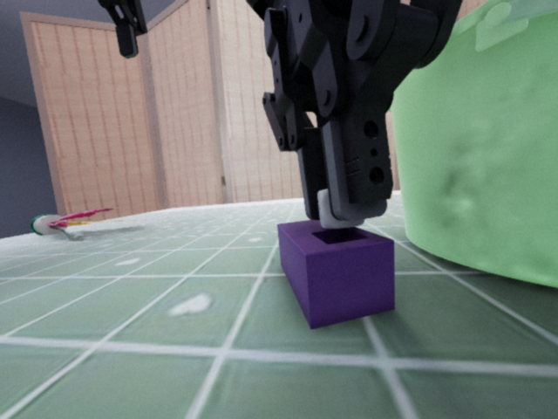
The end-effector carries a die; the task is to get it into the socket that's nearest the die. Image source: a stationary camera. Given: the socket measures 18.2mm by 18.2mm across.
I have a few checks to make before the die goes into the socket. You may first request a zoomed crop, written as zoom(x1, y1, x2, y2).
zoom(310, 180, 420, 290)
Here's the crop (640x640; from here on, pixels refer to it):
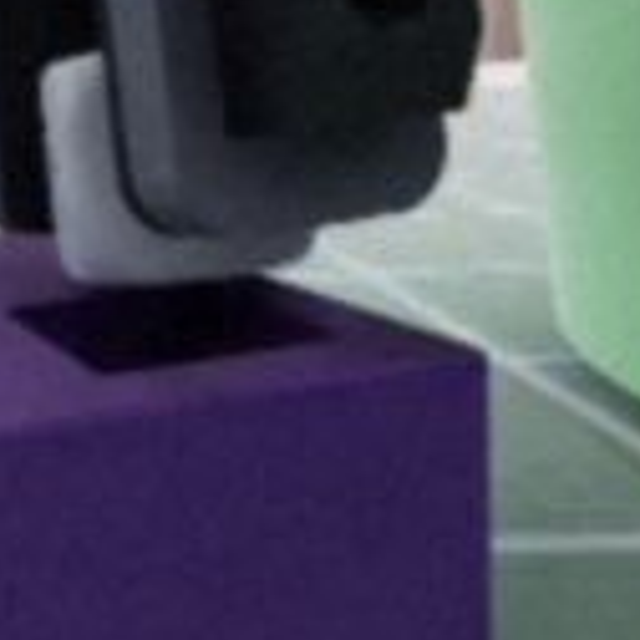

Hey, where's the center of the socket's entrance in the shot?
(158, 322)

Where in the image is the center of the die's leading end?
(180, 270)

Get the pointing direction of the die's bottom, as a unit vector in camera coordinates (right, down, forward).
[0.12, 0.99, -0.01]

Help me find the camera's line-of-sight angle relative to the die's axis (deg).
83

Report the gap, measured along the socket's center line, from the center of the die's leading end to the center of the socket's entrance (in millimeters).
2

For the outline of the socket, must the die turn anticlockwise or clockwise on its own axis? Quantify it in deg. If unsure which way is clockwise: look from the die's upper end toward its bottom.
17° anticlockwise

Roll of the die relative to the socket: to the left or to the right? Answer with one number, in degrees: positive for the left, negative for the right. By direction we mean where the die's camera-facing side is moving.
17

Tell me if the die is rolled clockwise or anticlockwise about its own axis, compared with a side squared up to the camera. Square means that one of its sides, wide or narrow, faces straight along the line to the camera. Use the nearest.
Anticlockwise

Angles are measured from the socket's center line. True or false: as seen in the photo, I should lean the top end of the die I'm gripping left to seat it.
False

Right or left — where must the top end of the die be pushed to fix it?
It must be pushed to the right.

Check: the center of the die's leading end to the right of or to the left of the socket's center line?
Right

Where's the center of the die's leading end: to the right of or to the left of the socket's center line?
Right

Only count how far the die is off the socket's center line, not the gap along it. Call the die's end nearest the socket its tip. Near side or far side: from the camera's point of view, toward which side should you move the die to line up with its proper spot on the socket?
Near side

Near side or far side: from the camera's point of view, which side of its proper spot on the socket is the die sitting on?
Far side

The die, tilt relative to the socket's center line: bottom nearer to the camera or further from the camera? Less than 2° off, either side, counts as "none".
Nearer

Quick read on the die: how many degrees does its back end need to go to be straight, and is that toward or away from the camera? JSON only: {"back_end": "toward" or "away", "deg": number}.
{"back_end": "toward", "deg": 7}

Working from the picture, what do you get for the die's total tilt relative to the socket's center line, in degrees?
8
